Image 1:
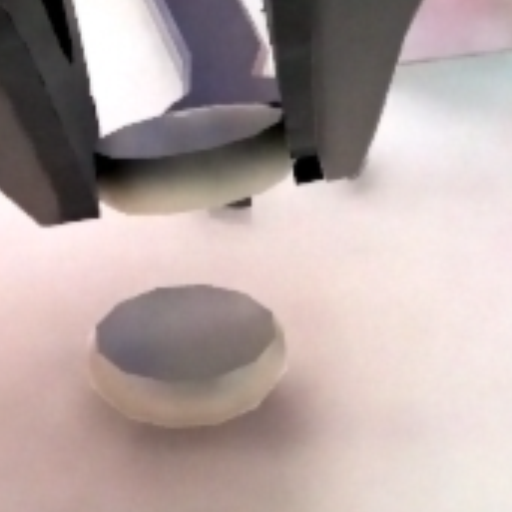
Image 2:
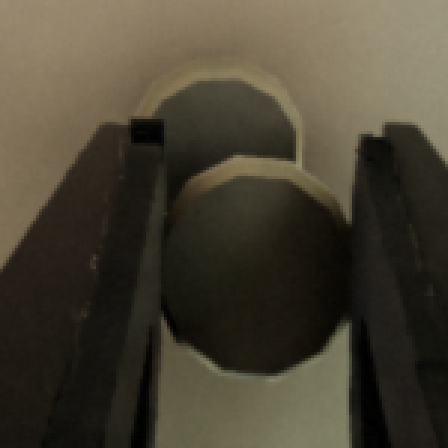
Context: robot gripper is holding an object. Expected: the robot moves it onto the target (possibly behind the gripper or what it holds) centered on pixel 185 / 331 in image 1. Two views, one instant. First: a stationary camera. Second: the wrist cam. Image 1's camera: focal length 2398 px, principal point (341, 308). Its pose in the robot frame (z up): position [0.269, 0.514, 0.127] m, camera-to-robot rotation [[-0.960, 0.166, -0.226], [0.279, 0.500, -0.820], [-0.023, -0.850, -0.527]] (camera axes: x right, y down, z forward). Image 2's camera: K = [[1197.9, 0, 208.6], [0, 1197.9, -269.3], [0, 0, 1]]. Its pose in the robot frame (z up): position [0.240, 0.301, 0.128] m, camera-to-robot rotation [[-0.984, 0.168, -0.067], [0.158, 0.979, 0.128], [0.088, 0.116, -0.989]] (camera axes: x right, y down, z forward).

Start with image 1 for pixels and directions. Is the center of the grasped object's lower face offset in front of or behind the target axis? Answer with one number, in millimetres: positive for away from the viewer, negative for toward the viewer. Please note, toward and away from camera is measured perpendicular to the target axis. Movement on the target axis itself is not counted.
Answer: -1.8

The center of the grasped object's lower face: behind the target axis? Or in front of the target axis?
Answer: in front

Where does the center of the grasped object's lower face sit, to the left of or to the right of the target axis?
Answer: right

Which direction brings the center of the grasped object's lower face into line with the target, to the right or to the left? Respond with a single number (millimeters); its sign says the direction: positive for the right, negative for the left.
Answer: -1.7

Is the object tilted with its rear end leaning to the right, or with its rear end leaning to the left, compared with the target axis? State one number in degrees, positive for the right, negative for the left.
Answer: -7

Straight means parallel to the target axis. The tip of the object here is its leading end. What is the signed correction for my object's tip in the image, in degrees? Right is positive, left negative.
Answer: -7°

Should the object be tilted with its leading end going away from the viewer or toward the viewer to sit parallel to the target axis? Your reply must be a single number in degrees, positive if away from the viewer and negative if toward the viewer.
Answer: 14
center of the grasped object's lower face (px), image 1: (198, 186)
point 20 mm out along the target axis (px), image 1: (171, 109)
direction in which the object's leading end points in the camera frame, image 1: [0.16, 0.94, 0.30]
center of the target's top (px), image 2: (218, 153)
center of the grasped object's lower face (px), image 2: (255, 256)
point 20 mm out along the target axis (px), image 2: (243, 277)
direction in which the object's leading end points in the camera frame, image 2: [0.03, 0.14, 0.99]
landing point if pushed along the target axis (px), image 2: (236, 172)
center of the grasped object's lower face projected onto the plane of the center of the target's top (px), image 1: (208, 341)

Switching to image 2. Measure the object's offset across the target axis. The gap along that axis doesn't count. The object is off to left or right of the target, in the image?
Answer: Right

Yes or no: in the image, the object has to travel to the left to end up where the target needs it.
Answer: Yes

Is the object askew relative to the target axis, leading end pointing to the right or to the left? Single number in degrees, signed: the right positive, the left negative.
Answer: 3
